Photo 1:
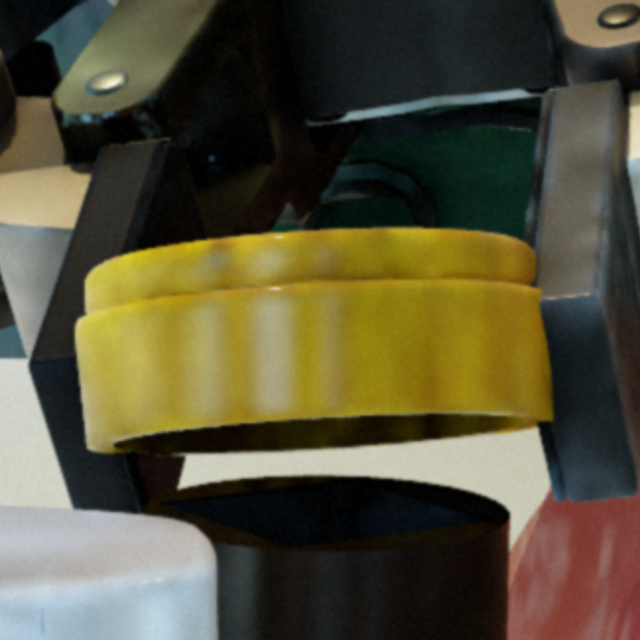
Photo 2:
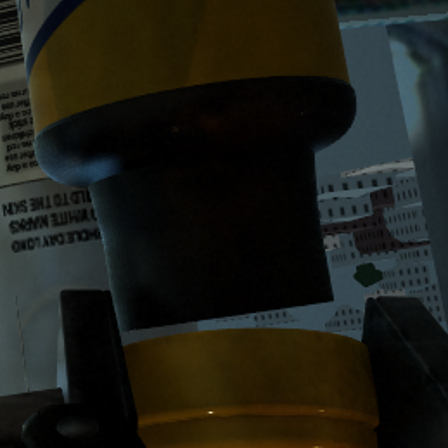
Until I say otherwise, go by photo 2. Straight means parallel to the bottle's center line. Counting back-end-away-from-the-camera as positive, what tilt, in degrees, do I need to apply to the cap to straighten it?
15 degrees

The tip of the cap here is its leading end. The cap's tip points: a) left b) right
b

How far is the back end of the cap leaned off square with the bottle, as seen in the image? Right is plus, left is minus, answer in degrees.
-4°

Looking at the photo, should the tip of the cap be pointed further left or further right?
It should be pointed further left.
